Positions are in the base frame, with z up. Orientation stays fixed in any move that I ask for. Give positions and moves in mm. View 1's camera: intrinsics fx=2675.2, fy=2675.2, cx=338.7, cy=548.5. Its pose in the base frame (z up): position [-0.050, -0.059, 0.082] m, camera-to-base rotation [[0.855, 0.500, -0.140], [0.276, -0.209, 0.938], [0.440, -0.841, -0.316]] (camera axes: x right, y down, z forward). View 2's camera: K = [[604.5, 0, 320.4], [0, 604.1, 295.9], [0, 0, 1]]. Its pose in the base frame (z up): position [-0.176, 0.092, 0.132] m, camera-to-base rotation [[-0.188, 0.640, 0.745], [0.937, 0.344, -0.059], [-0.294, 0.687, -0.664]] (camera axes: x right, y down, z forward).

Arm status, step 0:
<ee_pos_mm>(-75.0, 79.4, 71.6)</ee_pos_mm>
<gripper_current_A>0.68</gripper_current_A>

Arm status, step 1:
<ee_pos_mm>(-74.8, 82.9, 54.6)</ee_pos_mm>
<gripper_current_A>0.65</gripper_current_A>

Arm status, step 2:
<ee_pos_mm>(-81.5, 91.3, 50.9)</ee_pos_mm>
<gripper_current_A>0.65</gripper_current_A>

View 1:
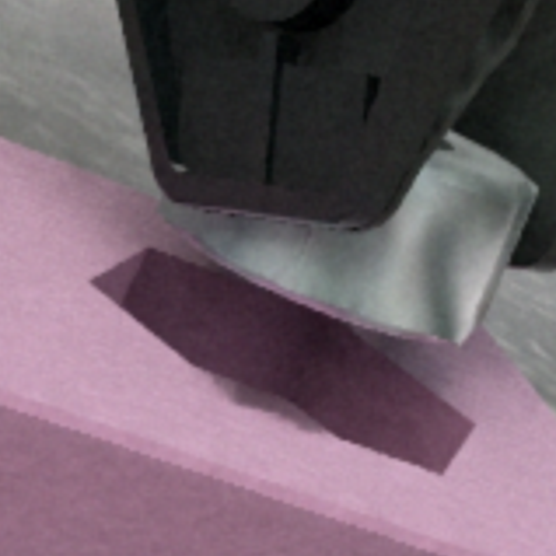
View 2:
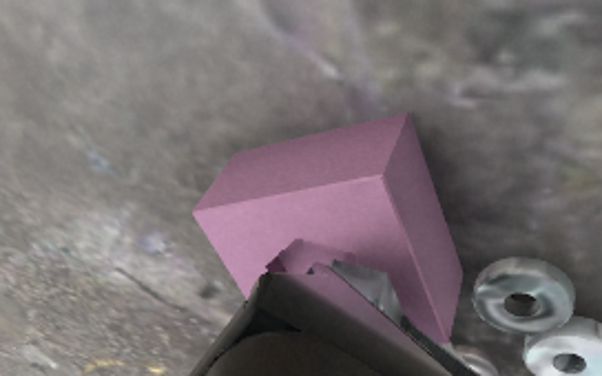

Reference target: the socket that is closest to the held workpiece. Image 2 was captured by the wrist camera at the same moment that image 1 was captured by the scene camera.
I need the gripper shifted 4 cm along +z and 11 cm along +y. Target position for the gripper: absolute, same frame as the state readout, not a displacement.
(-81.5, 201.3, 90.9)
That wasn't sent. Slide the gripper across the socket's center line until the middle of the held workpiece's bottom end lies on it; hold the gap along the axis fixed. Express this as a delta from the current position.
(2.1, -8.1, 0.0)
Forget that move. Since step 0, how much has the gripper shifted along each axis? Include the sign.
(-6.5, 11.9, -20.7)
